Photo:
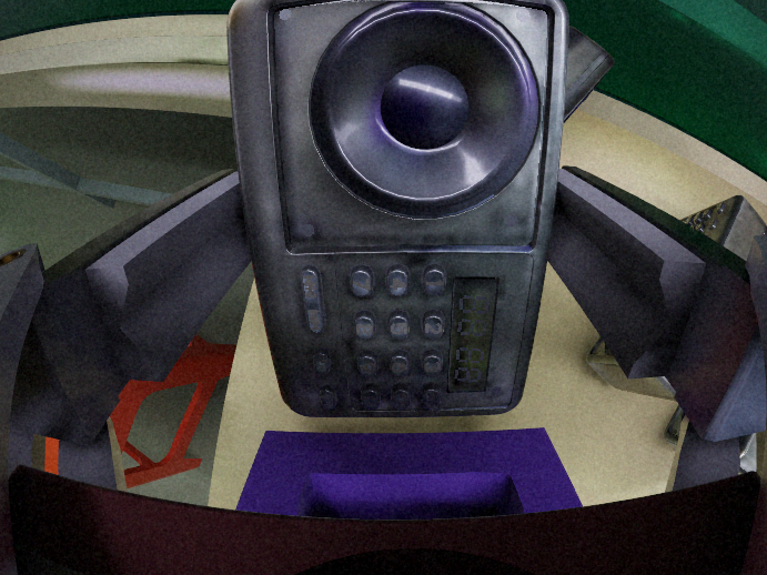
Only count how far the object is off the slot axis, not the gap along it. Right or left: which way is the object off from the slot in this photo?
It's off to the left.
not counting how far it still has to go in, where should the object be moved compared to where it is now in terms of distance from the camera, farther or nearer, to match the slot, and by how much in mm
nearer, 19 mm
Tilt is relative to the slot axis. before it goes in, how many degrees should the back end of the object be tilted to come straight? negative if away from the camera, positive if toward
-9°
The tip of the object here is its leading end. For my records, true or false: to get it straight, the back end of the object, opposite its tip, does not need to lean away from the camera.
False
